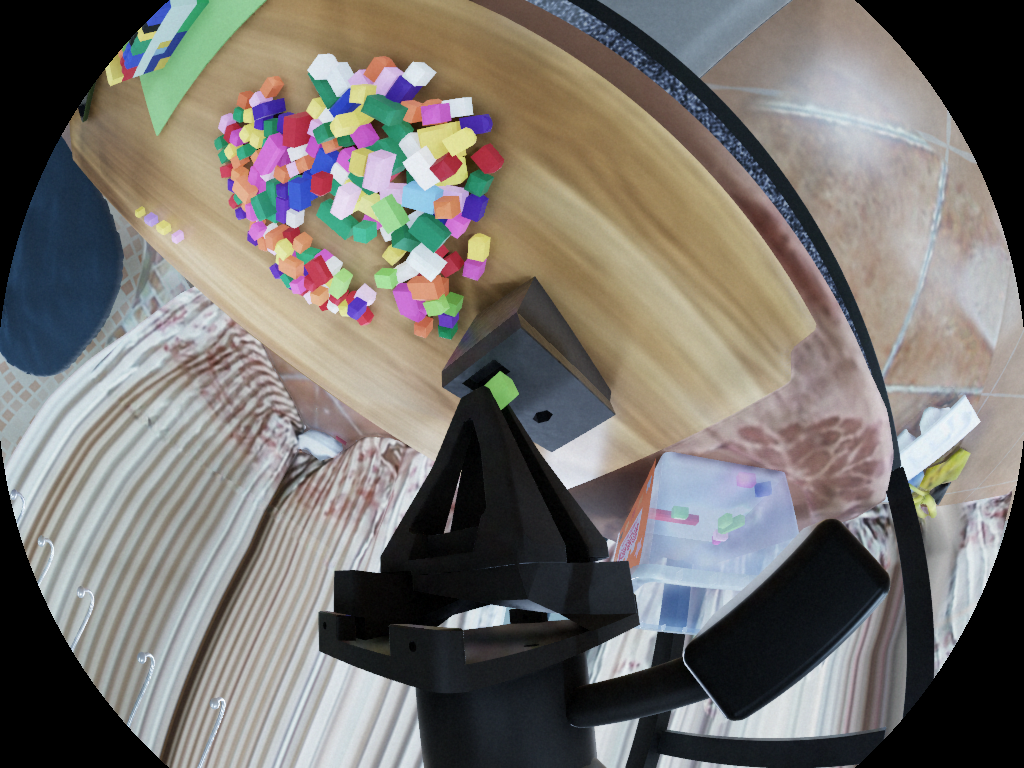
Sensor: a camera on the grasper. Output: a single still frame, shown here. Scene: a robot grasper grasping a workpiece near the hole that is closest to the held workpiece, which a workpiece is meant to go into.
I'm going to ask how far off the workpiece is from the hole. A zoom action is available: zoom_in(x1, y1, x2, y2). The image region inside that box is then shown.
zoom_in(420, 340, 530, 450)
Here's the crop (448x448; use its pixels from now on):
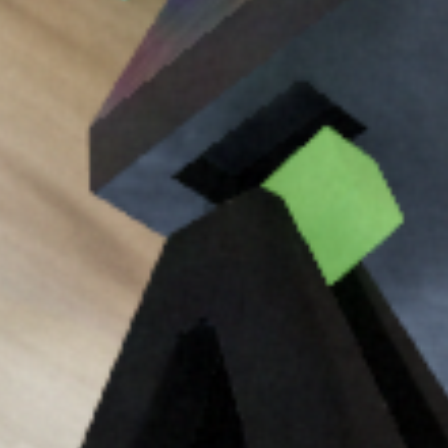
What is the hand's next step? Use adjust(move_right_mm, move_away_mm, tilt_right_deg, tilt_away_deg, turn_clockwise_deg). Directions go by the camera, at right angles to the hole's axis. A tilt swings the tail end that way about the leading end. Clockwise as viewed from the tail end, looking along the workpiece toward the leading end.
adjust(-2.0, 0.2, -9, 4, 0)
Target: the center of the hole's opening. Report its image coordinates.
(269, 152)
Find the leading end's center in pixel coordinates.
(295, 193)
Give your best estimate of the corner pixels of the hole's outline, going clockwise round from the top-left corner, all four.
(171, 176), (301, 78), (368, 128), (239, 221)
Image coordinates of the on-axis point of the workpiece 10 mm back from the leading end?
(322, 257)
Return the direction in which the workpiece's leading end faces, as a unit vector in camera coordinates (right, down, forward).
[-0.31, -0.63, 0.71]
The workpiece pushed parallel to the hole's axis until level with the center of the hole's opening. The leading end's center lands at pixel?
(287, 148)
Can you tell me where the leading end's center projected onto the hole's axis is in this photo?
(276, 198)
